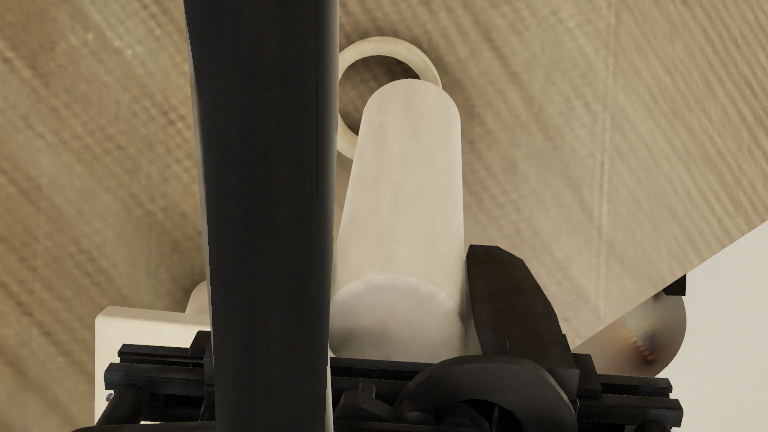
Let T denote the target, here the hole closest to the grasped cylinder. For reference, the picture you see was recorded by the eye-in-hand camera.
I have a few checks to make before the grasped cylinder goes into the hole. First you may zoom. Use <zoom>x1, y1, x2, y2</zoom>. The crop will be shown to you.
<zoom>160, 0, 540, 380</zoom>
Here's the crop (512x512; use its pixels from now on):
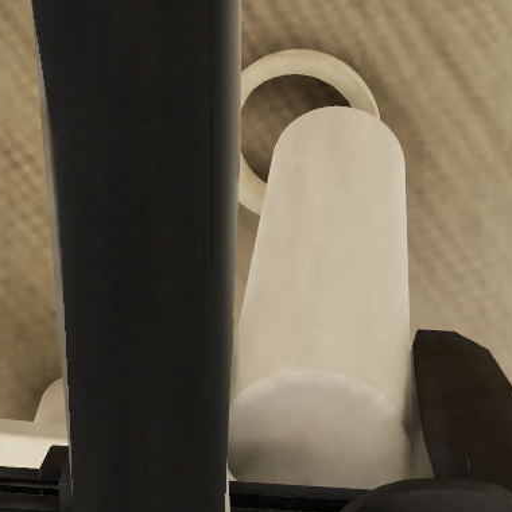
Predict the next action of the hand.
Tilt the grasped cylinder's tail end 17° toward the top of the picture, pivoting on its leading end. Move the grasped cylinder 11 mm left and 2 mm toward the top of the picture. Then guide it straight in.
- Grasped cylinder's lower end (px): (338, 167)
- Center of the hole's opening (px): (295, 141)
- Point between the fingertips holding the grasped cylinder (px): (320, 382)
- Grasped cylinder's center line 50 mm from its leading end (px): (322, 295)
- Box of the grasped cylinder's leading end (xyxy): [272, 105, 404, 224]
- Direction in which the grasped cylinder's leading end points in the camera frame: [0.09, -0.57, 0.82]
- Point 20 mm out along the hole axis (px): (288, 155)
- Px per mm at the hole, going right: 4.1
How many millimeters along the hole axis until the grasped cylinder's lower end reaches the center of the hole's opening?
Hard to tell when looking along the axis: about 4 to 30 mm. A side view would help.
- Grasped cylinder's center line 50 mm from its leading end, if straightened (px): (328, 218)
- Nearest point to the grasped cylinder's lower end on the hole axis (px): (288, 156)
